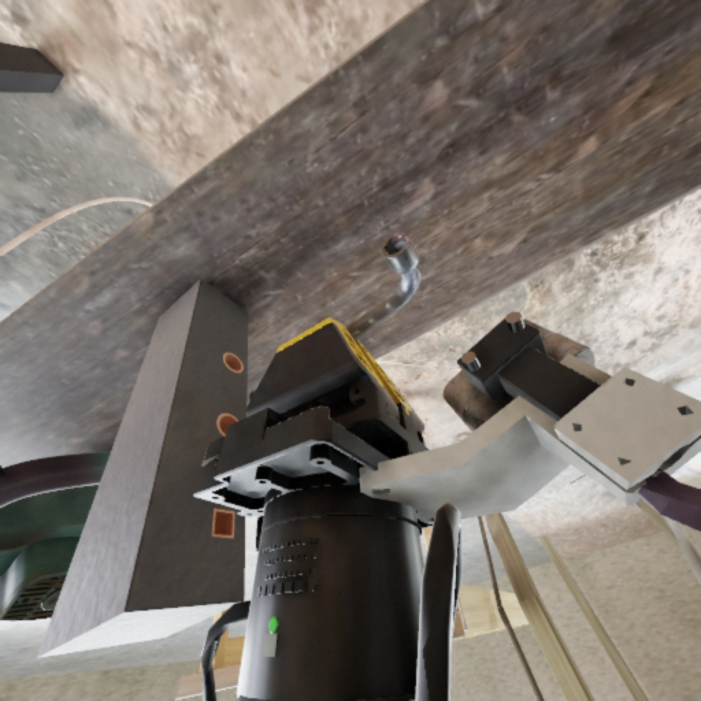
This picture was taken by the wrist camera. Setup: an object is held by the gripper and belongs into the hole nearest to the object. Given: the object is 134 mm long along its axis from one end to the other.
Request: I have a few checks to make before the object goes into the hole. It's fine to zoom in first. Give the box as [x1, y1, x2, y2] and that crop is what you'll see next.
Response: [150, 370, 290, 510]
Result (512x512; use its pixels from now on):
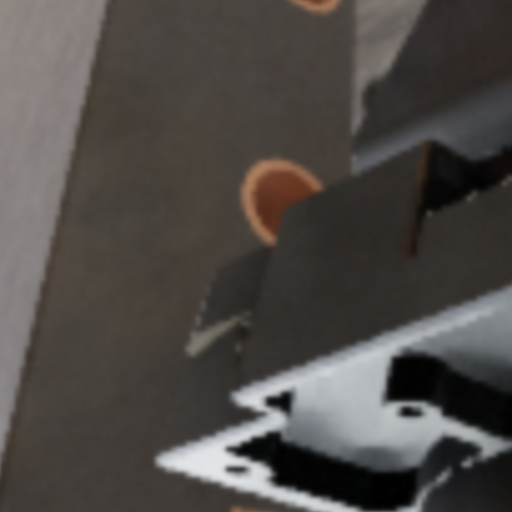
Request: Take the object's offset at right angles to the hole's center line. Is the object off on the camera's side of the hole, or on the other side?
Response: the other side
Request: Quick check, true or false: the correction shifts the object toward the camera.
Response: True
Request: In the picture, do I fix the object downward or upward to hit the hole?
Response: Fix it downward in the picture.
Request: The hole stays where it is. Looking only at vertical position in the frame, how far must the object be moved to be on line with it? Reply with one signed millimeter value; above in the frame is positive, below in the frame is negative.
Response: -3.4 mm
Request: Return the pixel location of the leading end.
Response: (389, 114)
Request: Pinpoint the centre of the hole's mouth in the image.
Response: (290, 207)
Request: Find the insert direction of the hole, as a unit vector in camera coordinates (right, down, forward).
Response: [-0.79, 0.55, 0.27]
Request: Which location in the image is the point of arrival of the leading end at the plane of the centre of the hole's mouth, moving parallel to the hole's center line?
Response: (296, 180)
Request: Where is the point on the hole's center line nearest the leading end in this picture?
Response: (385, 140)
